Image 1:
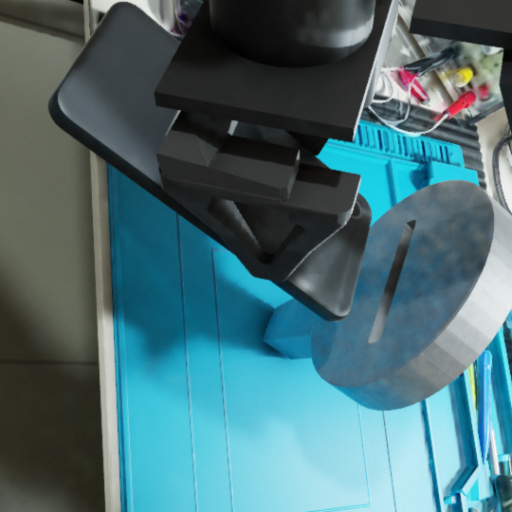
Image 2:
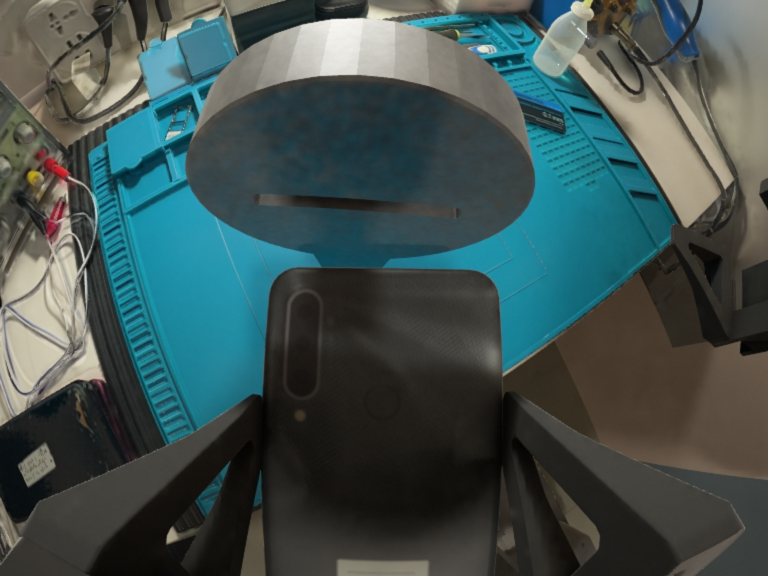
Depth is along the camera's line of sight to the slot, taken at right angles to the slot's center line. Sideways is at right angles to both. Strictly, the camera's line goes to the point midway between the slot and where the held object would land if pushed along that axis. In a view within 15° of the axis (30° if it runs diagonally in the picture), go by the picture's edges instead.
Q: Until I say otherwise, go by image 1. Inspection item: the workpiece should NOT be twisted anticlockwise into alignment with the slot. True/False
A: True
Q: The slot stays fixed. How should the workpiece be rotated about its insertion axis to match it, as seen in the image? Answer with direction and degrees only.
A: clockwise 7 degrees
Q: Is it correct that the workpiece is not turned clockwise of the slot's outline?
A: Yes
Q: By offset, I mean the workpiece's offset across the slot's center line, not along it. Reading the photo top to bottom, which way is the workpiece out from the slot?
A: Toward the bottom
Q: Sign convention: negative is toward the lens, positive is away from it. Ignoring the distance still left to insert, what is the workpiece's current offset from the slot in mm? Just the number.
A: -8.9
